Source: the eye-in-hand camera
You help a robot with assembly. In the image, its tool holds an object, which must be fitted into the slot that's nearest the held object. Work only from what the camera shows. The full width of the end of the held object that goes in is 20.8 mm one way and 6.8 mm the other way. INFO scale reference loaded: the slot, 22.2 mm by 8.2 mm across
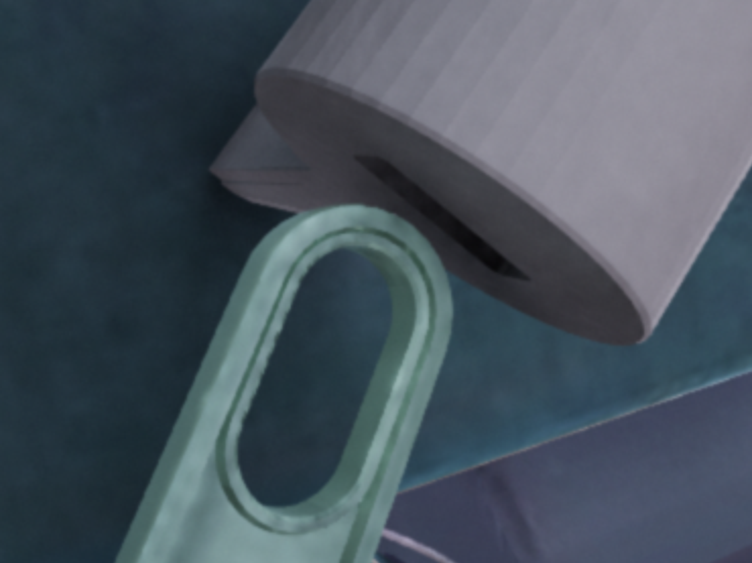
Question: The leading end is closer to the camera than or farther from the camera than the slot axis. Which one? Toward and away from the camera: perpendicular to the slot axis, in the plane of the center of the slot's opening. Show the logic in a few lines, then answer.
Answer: Leading end at [384, 215], slot at [442, 219]
Gap along the axis ≈ 4.7 mm
Pushed straight in, it lands at [410, 175]
Its miss has a component of 17.9 px closer to the camera
Scale that way ≈ 2.23 px/mm
Offset = 17.9 / 2.23 = 8.0 mm
Final answer: Closer
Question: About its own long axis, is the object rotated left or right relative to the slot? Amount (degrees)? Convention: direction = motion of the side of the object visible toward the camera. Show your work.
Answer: Across its leading end, its midline runs from [338, 191] to [428, 237]
Matched to the slot, that would run from [339, 191] to [427, 237]
So it's rolled about 2° left
Final answer: 2 deg left
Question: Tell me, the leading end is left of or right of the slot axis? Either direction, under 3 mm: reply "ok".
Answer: Left
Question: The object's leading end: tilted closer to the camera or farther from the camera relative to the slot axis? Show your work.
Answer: If it were straight, the object would be seen about 79° from end-on
It's seen about 77° from end-on
Its back end leans 79 - 77 = 2° closer to the camera, so its leading end points farther from the camera
Final answer: Farther
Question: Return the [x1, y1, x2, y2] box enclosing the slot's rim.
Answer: [349, 155, 535, 282]
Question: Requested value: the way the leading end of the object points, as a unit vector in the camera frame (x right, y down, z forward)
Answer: [0.35, -0.90, 0.25]
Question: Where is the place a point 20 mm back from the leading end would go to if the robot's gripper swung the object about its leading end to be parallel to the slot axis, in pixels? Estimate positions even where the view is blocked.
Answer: [265, 390]
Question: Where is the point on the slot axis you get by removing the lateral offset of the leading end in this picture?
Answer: [418, 255]
